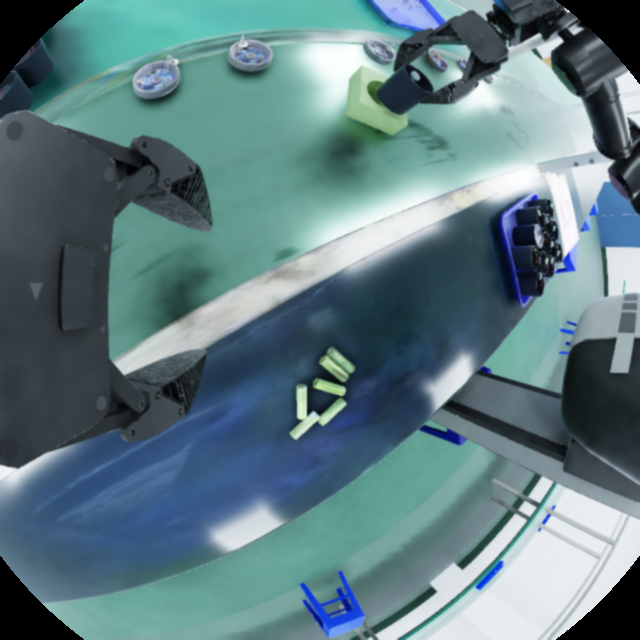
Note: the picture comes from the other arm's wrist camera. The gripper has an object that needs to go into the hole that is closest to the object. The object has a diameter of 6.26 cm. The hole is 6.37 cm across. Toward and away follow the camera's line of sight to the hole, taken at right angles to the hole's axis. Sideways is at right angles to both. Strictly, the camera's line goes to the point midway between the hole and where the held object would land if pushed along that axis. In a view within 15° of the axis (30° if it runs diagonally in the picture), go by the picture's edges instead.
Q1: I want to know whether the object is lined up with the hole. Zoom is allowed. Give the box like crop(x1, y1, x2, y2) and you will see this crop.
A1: crop(340, 60, 440, 160)
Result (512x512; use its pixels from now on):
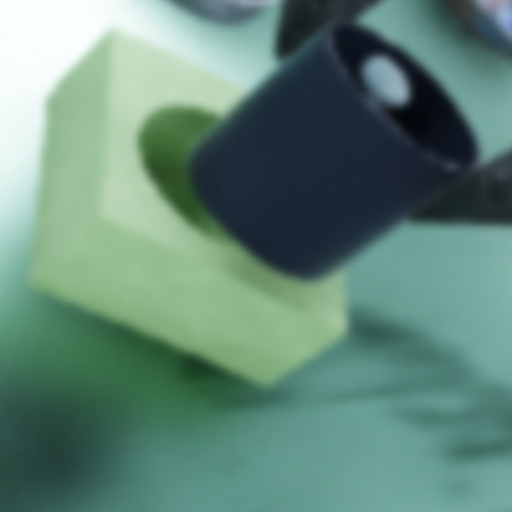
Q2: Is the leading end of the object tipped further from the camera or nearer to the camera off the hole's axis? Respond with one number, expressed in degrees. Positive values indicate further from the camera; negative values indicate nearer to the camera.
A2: -9
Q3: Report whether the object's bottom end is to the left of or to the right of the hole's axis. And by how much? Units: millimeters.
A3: right, 16.5 mm
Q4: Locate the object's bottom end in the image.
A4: (261, 210)
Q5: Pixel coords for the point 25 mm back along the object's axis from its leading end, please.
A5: (312, 169)
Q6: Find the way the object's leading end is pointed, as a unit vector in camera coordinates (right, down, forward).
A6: [-0.46, 0.03, 0.89]
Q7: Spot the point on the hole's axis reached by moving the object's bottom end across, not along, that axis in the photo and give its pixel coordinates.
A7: (231, 170)
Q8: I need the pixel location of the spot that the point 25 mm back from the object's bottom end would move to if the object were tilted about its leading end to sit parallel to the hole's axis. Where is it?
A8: (309, 173)
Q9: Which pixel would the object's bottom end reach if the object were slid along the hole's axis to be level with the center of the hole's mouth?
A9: (252, 217)
